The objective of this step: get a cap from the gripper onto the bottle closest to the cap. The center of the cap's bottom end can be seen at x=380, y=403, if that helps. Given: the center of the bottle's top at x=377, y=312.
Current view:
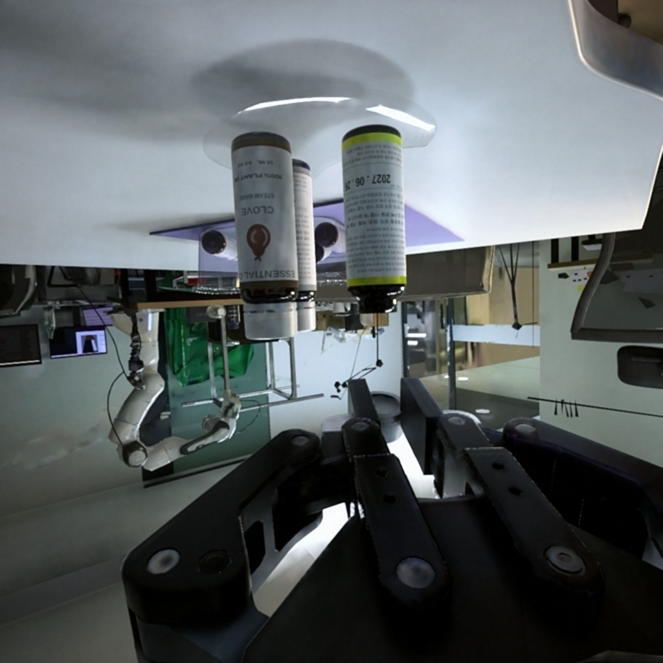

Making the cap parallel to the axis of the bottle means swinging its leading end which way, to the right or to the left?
left

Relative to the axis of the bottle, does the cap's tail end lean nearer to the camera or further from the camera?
further

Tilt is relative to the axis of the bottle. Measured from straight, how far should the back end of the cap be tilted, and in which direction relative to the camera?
17°, toward the camera
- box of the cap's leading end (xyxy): [355, 390, 405, 417]
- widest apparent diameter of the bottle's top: 40 px
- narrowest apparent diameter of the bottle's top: 2 px
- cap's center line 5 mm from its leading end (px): x=379, y=413
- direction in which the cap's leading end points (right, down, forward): [-0.01, -0.93, -0.37]
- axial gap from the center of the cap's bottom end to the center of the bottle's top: 39.3 mm
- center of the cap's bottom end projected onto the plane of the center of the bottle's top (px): x=377, y=312
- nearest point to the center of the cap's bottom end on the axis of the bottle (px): x=380, y=407
